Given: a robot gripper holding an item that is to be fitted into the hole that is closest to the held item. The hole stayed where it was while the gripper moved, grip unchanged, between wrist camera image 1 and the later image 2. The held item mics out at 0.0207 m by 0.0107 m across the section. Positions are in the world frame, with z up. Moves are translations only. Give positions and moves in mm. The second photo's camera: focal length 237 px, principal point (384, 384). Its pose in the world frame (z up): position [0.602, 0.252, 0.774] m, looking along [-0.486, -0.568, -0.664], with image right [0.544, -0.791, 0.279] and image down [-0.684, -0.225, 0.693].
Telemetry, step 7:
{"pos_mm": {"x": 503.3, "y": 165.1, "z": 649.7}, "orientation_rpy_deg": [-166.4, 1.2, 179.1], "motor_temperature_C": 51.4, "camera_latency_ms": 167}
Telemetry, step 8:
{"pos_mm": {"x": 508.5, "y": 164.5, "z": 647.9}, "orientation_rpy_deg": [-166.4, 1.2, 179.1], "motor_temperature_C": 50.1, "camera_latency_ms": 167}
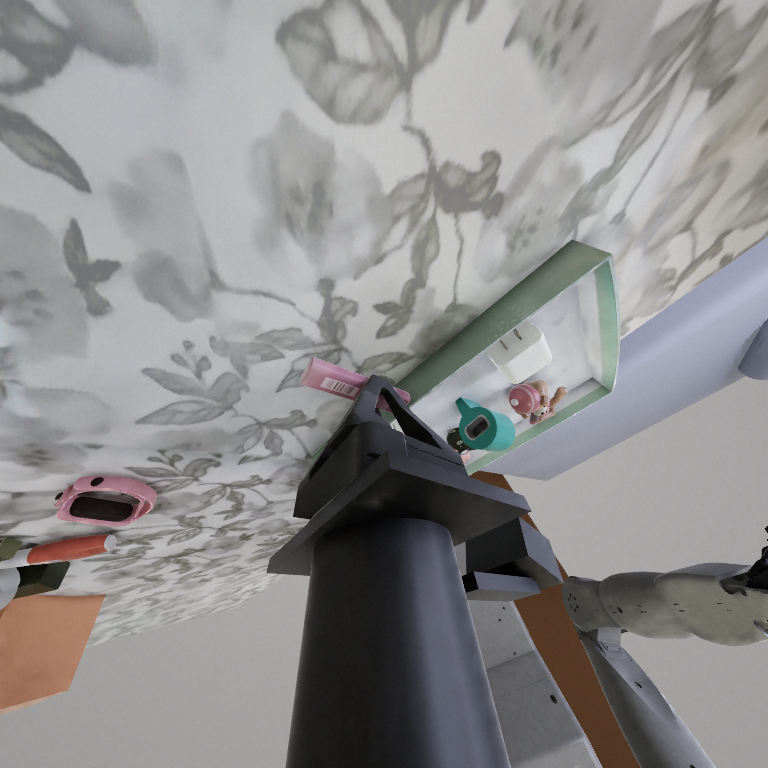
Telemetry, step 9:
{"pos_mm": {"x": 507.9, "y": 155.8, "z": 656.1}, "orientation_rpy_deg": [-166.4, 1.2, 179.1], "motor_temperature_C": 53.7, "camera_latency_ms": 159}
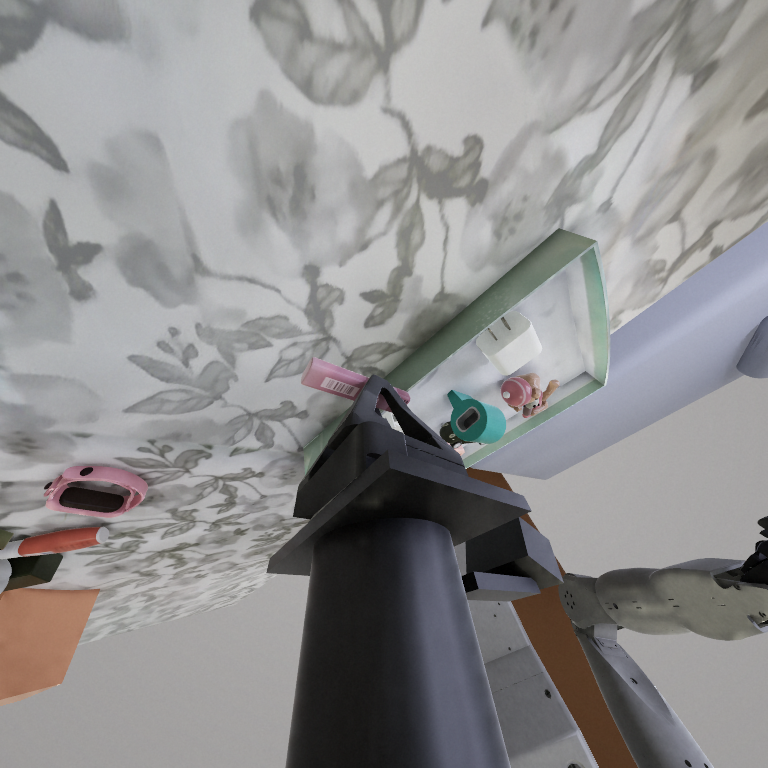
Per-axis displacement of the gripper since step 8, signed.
{"x": -0.6, "y": -8.7, "z": 8.2}
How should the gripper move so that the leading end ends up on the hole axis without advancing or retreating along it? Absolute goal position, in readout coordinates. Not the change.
{"x": 509.5, "y": 155.8, "z": 658.4}
